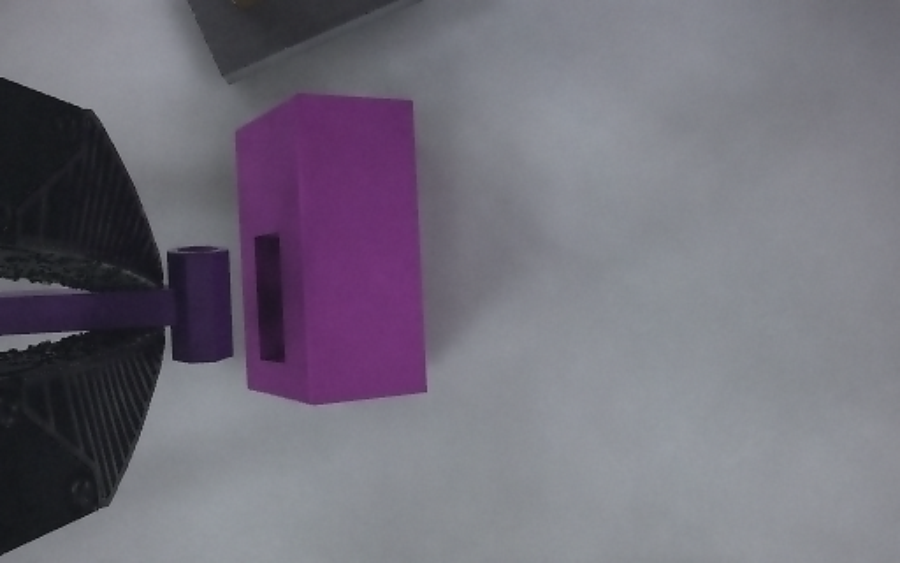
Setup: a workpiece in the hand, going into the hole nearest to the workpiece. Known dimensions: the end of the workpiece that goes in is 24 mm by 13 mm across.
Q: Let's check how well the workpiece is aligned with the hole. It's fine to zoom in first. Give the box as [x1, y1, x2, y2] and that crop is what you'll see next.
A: [0, 80, 430, 510]
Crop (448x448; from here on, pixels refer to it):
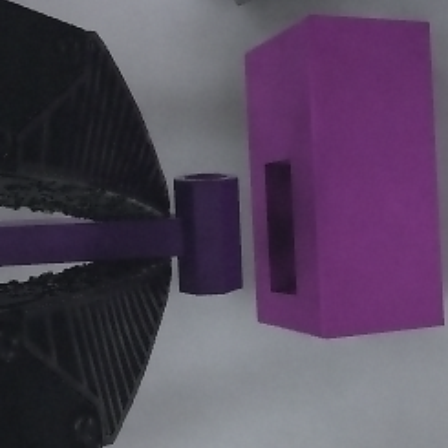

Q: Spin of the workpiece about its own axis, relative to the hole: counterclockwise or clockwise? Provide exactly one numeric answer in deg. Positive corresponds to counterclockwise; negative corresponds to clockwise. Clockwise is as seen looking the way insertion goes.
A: -10

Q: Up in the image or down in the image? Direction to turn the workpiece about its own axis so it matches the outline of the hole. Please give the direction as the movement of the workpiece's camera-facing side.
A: Up
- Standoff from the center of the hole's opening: 8 mm

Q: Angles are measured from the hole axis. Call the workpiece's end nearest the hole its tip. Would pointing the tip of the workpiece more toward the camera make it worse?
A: Yes

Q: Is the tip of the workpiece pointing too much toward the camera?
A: Yes
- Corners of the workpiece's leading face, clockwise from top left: [237, 173], [238, 178], [243, 290], [241, 281]
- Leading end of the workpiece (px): [240, 231]
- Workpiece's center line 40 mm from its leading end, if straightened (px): [35, 242]
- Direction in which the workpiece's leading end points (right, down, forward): [0.96, -0.04, 0.26]
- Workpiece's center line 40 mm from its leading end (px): [37, 241]

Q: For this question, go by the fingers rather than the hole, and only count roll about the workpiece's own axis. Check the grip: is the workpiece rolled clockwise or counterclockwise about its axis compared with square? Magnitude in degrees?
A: Clockwise, 11°
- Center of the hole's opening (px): [280, 227]
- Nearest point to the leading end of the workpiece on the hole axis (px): [241, 229]

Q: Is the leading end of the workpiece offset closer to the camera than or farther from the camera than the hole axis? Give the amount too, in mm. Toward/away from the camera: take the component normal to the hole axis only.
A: Farther, 1 mm
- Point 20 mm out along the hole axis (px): [186, 232]
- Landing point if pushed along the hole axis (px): [278, 229]
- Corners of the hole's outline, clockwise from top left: [264, 164], [290, 158], [296, 295], [270, 291]
